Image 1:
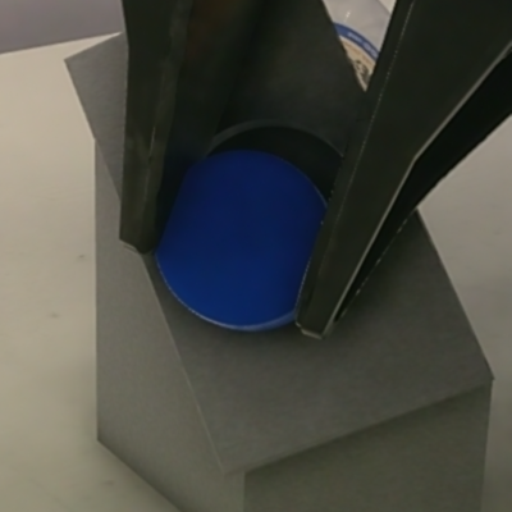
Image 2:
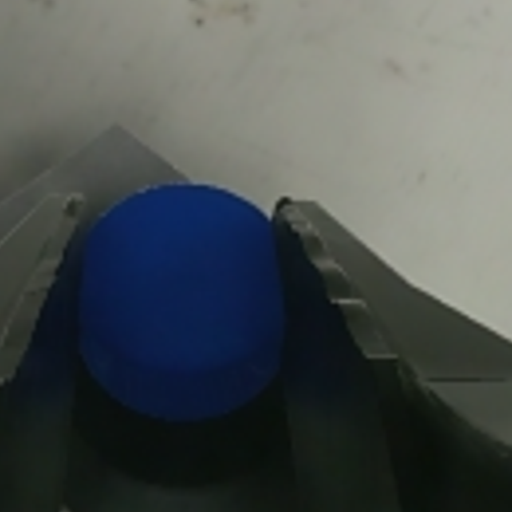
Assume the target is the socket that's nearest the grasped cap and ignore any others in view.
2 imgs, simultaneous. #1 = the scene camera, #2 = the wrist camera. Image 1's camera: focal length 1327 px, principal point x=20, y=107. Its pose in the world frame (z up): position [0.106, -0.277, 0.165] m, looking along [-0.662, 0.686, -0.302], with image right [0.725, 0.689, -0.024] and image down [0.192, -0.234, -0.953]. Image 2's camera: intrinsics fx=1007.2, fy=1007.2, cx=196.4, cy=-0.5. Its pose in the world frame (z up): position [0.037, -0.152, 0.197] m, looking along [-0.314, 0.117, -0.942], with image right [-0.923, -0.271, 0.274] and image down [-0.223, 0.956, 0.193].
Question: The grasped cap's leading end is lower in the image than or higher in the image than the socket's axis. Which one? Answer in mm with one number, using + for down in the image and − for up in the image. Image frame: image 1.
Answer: 6
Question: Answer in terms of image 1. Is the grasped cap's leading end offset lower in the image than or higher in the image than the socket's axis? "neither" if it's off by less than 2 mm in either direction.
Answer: Lower
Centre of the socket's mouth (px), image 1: x=266, y=210
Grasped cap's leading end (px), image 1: x=249, y=243
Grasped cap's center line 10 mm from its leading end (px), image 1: x=241, y=237
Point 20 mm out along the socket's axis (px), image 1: x=249, y=195
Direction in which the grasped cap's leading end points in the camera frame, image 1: [0.31, 0.21, 0.93]
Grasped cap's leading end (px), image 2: x=184, y=316
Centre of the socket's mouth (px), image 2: x=183, y=366
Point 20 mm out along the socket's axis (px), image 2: x=185, y=283
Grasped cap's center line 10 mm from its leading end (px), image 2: x=185, y=277
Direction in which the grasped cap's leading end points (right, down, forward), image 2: [-0.02, 0.75, 0.66]
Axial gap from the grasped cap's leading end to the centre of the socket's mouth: 1 mm
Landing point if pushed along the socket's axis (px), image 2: x=183, y=322
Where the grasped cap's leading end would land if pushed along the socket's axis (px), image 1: x=251, y=244
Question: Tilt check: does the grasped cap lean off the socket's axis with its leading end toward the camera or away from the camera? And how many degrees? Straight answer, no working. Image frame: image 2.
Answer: 1 deg away
